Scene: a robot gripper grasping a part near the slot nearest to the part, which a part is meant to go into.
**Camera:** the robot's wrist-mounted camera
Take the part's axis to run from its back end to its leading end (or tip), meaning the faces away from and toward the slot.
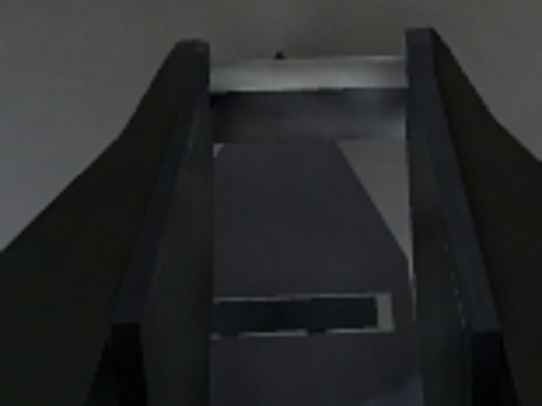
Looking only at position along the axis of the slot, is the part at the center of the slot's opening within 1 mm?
No
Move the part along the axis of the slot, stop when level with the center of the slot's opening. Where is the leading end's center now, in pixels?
(315, 292)
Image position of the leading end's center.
(314, 125)
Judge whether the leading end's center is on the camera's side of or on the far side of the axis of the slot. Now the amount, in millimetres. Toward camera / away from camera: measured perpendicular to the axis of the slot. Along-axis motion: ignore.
4.6 mm to the far side
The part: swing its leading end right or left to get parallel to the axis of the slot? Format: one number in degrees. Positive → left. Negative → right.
1
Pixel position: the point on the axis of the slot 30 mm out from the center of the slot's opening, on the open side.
(275, 156)
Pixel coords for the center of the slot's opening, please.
(278, 315)
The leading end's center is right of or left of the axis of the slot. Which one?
Right
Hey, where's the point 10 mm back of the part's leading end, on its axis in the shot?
(313, 79)
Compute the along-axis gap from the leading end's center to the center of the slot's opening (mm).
32.0
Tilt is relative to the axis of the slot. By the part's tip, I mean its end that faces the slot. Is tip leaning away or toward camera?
away
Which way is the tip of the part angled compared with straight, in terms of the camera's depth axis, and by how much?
Away from the camera, 14°
